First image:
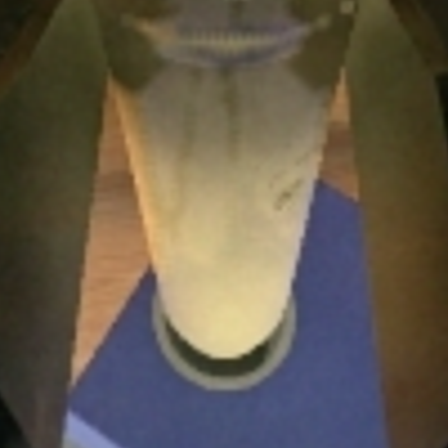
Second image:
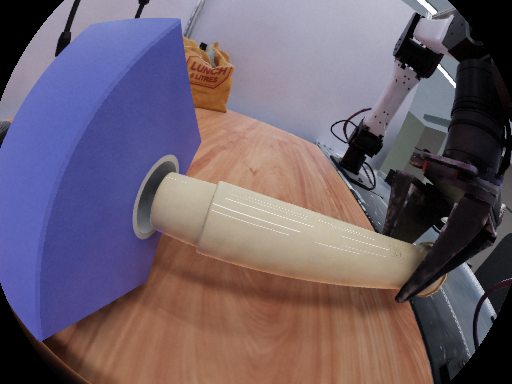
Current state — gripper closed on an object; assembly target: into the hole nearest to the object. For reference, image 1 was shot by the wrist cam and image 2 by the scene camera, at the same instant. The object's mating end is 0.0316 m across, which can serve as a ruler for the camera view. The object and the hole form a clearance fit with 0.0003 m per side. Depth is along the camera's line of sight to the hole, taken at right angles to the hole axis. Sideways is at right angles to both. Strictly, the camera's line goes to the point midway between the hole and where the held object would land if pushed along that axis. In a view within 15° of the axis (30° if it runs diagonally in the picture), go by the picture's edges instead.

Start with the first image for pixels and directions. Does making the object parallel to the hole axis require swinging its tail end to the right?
Yes
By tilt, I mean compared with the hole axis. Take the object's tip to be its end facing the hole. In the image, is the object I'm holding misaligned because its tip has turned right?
Yes
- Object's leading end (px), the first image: (224, 307)
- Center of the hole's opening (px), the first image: (224, 310)
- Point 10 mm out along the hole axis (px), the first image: (228, 300)
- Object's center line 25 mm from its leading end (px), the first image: (224, 280)
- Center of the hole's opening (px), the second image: (158, 197)
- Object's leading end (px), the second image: (162, 200)
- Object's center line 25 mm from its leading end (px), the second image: (217, 219)
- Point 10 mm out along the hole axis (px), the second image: (178, 206)
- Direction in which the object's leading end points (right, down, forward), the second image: [-0.93, -0.32, -0.18]
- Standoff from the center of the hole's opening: 1.8 mm
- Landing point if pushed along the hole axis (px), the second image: (158, 198)
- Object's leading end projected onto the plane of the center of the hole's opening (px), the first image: (224, 308)
